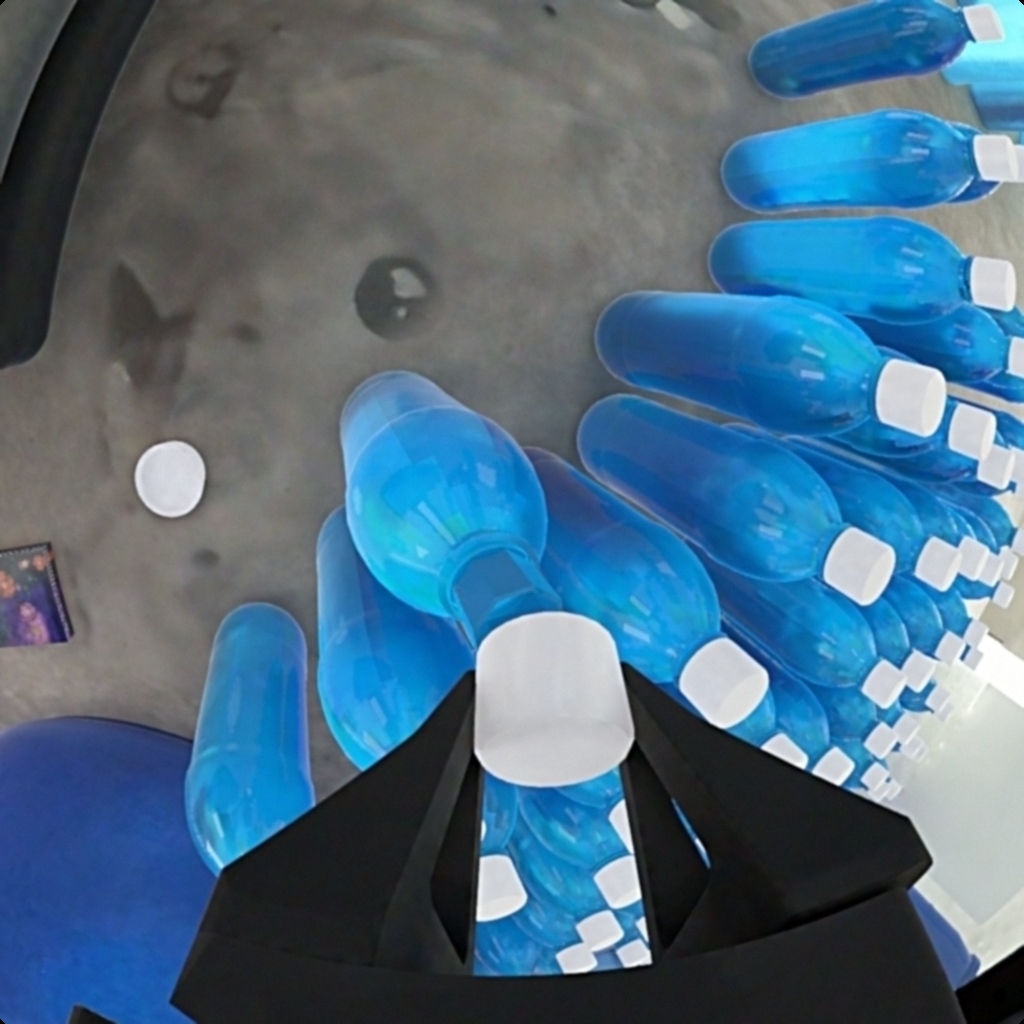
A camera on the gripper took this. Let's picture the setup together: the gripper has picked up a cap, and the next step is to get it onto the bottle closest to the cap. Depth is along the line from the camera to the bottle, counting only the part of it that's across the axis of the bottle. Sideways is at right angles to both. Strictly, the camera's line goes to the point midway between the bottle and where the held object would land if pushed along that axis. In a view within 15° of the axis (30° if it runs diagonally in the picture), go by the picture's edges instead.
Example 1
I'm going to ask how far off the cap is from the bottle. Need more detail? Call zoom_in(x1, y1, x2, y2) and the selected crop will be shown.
zoom_in(400, 430, 720, 750)
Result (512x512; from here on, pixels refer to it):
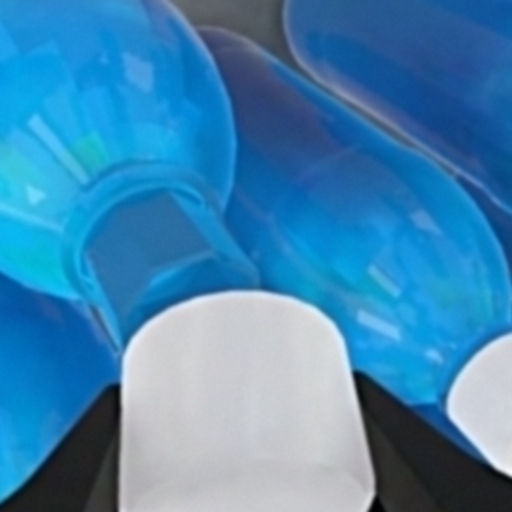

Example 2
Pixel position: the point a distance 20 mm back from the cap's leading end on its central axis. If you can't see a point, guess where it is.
(246, 493)

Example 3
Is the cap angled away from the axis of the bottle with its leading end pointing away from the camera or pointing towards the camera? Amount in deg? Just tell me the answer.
Towards, 1 deg

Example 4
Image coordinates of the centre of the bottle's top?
(192, 318)

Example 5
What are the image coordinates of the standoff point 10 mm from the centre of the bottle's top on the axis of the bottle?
(216, 356)

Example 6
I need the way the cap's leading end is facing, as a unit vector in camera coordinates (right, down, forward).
[-0.03, -0.55, 0.83]

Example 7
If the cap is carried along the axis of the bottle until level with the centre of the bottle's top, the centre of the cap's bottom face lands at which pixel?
(189, 300)

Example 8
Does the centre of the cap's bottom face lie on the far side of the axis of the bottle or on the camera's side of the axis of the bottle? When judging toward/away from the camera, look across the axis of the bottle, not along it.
Camera's side

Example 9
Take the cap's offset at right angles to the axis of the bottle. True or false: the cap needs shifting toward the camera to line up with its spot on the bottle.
False

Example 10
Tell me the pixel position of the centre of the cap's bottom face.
(234, 369)

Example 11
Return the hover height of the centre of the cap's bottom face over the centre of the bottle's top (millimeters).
17.7 mm

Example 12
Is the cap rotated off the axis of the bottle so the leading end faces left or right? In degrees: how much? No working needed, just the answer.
Right, 21 deg

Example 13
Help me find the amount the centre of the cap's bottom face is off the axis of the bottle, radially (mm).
3.8 mm
